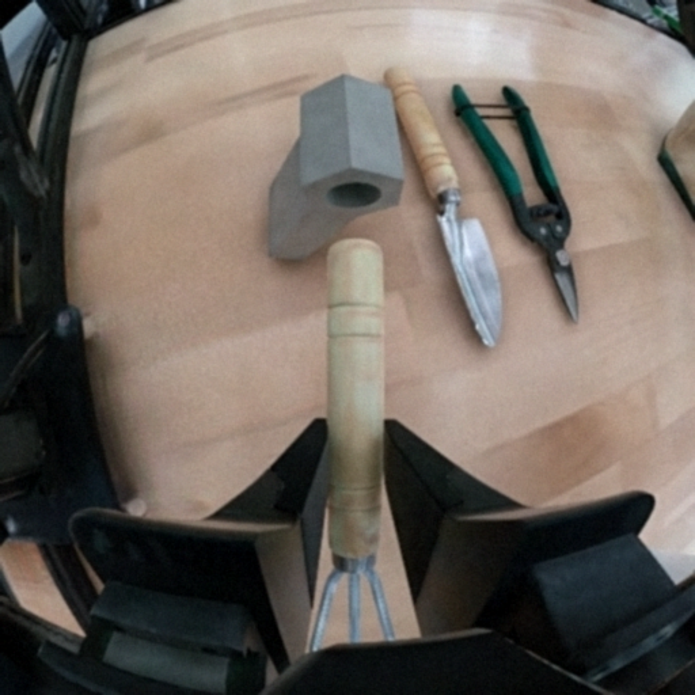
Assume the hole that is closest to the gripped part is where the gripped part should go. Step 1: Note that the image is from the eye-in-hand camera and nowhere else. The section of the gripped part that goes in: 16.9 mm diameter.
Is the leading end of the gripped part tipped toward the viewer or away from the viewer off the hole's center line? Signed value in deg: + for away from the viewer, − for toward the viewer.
0
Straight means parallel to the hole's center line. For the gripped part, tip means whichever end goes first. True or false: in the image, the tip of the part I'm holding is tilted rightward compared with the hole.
True
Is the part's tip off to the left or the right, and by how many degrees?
The right, 3°
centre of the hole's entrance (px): [353, 195]
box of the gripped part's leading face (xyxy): [330, 235, 379, 251]
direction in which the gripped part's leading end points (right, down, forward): [0.00, -1.00, 0.05]
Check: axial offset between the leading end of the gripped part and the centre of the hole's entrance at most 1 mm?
no
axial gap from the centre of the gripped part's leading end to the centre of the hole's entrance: 17.1 mm
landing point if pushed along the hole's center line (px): [351, 195]
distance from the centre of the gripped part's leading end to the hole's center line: 0.6 mm
